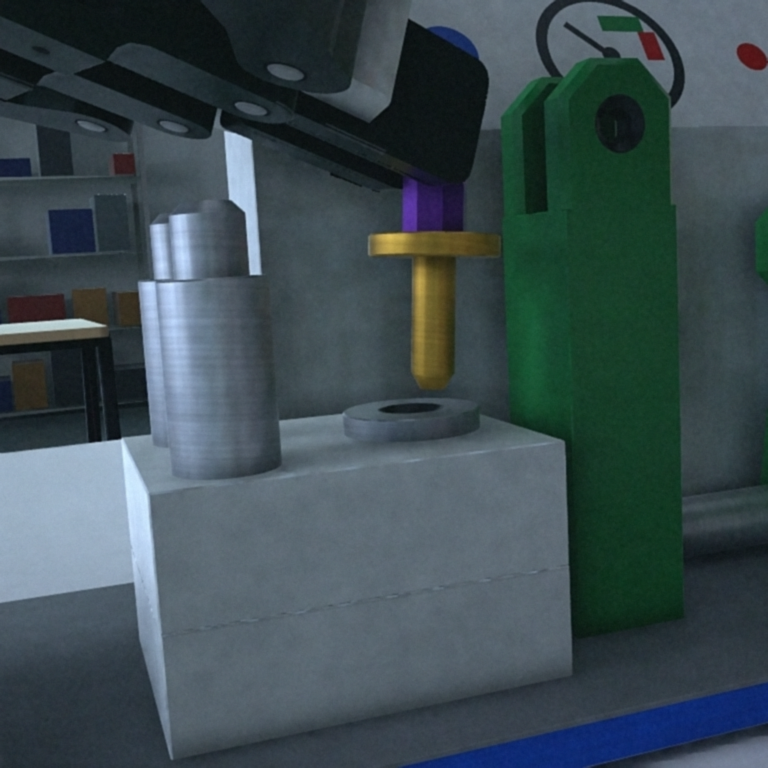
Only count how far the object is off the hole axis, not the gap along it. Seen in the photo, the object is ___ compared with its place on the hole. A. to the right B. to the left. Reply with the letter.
A

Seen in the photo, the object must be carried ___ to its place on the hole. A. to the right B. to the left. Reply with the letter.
B

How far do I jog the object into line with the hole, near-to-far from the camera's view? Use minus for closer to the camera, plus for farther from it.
+5 mm

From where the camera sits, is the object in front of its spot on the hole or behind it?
in front

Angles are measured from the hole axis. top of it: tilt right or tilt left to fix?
left

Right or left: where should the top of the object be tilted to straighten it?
left
